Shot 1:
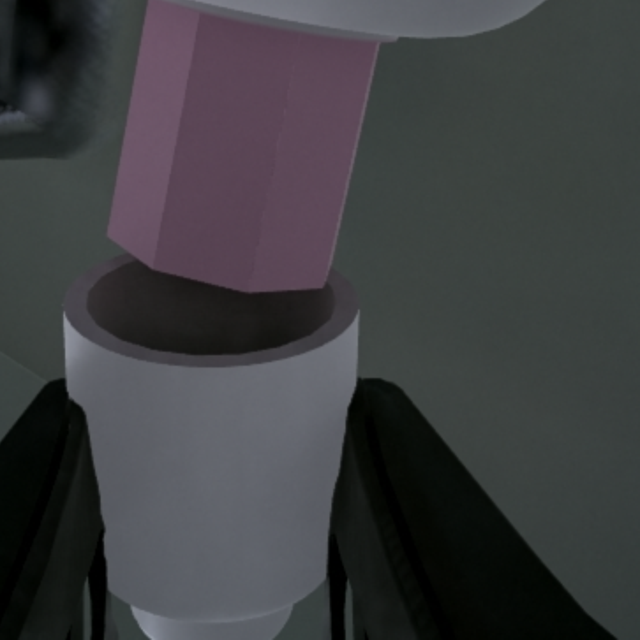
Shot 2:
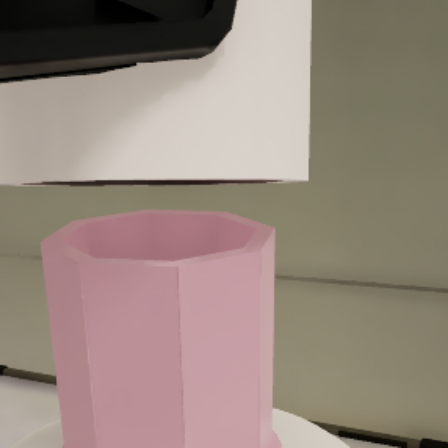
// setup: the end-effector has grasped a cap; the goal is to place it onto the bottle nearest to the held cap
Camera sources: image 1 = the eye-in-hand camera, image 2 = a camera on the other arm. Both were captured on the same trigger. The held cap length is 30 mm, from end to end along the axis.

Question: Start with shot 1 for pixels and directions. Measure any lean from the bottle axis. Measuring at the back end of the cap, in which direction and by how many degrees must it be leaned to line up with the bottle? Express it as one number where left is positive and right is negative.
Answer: +10.1°
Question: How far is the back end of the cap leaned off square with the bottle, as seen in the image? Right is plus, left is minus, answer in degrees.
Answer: 10.1°
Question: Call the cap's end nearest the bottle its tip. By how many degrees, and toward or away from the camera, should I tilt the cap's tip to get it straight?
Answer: 5.5 degrees, away from the camera.
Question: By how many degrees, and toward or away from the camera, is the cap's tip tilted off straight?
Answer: 5.5 degrees, toward the camera.
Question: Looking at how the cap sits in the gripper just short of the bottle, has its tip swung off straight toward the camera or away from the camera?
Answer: Its tip has swung 5.5° toward the camera.
